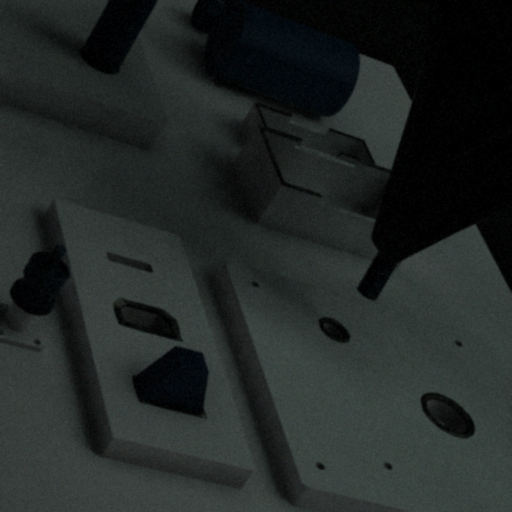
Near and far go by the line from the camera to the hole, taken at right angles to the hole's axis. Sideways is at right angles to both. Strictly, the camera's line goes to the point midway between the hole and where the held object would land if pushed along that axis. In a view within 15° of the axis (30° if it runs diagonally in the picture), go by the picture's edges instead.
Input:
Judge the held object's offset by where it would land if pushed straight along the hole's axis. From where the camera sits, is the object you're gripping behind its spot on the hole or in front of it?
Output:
In front
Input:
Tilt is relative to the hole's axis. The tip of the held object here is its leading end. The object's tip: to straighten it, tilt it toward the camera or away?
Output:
Away, by 9°.
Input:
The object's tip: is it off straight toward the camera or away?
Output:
Toward, by 9°.
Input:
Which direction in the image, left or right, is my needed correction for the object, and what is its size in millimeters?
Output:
Left, 2 mm
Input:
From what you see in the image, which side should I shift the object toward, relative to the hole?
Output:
The left
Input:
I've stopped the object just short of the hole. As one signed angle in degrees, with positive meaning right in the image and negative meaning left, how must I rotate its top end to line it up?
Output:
4°
